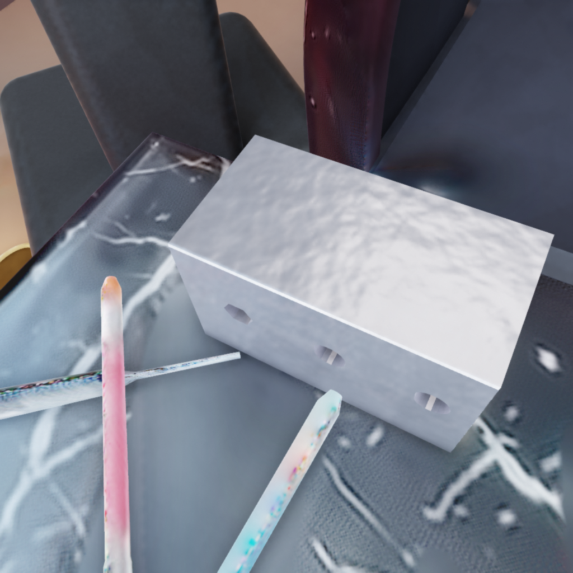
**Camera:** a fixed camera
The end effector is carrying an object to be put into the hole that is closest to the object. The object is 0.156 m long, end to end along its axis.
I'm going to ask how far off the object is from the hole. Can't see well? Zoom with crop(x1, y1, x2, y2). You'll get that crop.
crop(250, 310, 420, 480)
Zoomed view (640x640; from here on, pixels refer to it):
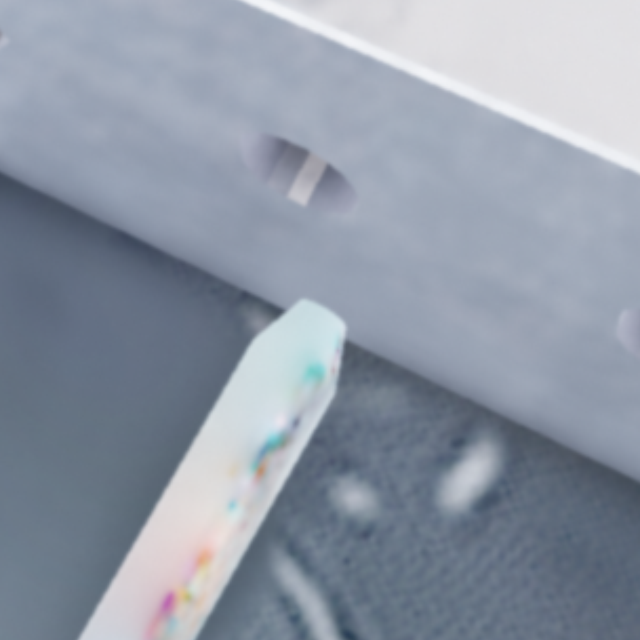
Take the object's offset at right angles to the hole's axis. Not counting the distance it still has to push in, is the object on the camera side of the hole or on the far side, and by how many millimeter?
On the camera side, 2 mm.
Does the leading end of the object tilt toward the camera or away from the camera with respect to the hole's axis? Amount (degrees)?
toward, 4.7°
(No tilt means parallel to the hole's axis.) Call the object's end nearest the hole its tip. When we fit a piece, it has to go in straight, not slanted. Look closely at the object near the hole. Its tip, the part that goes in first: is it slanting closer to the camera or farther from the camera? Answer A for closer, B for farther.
A
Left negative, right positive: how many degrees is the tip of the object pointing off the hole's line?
2.5°
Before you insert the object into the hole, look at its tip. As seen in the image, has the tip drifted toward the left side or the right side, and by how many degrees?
The right side, 2.5 degrees
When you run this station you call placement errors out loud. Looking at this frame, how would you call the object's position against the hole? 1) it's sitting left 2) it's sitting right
2
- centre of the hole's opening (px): (295, 173)
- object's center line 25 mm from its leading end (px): (153, 609)
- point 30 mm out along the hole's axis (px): (114, 509)
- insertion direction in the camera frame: [0.48, -0.76, 0.44]
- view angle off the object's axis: 75.7°
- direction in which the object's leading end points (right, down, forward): [0.52, -0.77, 0.36]
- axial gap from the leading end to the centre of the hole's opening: 10 mm
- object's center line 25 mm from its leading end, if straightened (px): (168, 614)
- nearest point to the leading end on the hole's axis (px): (239, 276)
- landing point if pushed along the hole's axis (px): (376, 208)
